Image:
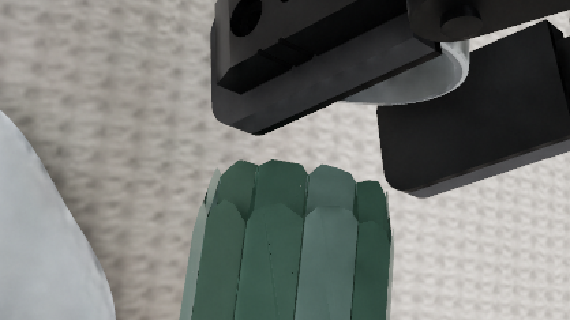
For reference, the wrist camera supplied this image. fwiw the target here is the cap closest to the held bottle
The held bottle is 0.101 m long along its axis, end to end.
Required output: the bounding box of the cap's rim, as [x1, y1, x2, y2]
[257, 27, 455, 101]

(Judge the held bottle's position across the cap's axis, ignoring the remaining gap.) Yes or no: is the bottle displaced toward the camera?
No

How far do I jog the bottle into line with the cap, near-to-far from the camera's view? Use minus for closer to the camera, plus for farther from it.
-2 mm

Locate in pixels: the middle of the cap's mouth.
(355, 68)

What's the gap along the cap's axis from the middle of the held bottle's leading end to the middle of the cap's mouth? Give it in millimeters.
21 mm

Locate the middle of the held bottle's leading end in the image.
(300, 185)

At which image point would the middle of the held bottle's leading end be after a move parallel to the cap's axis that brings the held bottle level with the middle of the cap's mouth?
(312, 68)

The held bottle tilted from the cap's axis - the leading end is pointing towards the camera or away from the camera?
away

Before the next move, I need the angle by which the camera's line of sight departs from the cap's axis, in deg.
68°

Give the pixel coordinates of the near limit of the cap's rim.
(362, 27)

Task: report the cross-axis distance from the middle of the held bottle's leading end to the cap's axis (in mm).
8 mm

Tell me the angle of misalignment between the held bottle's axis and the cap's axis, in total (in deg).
2°
